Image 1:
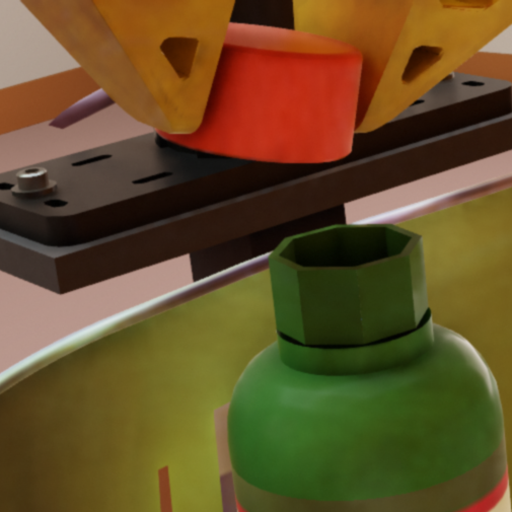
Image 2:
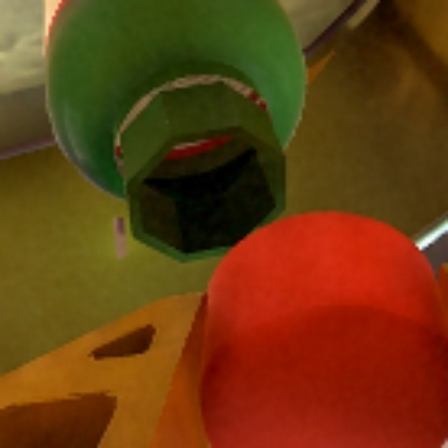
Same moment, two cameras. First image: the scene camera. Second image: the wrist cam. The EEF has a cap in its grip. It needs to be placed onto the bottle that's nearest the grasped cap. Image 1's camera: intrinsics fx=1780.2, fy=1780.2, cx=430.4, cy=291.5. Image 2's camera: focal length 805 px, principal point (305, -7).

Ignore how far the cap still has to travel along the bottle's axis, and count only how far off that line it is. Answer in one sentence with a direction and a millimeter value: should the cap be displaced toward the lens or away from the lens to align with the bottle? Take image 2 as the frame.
It should be displaced 6.9 mm toward the lens.
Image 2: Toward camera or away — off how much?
6.9 mm away from the camera.
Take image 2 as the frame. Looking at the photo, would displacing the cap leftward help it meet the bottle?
Yes
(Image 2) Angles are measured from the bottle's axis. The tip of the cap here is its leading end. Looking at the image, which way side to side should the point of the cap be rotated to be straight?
Left
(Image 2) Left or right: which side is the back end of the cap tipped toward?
Left
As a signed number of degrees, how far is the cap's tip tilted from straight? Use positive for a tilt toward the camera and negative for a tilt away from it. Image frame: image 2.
-6°
